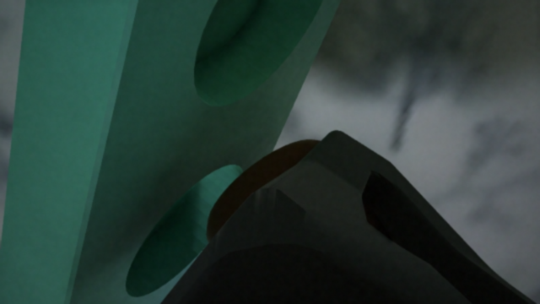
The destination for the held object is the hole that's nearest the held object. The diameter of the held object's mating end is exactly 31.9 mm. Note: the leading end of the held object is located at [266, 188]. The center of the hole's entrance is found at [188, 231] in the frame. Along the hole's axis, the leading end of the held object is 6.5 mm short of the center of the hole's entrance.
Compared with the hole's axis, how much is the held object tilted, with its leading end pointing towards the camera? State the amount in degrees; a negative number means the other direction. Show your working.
If it were straight, the held object would be seen about 75° from end-on
It's seen about 69° from end-on
Its back end leans 75 - 69 = 6° closer to the camera, so its leading end points farther from the camera
Answer: -6
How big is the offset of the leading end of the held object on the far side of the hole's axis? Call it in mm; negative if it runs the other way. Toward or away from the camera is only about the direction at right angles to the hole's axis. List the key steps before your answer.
Leading end at [266, 188], hole at [188, 231]
Gap along the axis ≈ 6.5 mm
Pushed straight in, it lands at [242, 169]
Its miss has a component of 2.0 px farther from the camera
Scale that way ≈ 1.54 px/mm
Offset = 2.0 / 1.54 = 1.3 mm
Answer: 1.3
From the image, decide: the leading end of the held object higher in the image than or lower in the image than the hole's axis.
higher
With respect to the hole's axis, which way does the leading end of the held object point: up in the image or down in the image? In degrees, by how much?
13° up
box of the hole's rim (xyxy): [125, 165, 243, 296]
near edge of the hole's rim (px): [161, 217]
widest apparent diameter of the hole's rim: 168 px
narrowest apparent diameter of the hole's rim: 52 px
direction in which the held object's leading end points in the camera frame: [-0.58, -0.71, 0.40]
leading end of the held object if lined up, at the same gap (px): [212, 252]
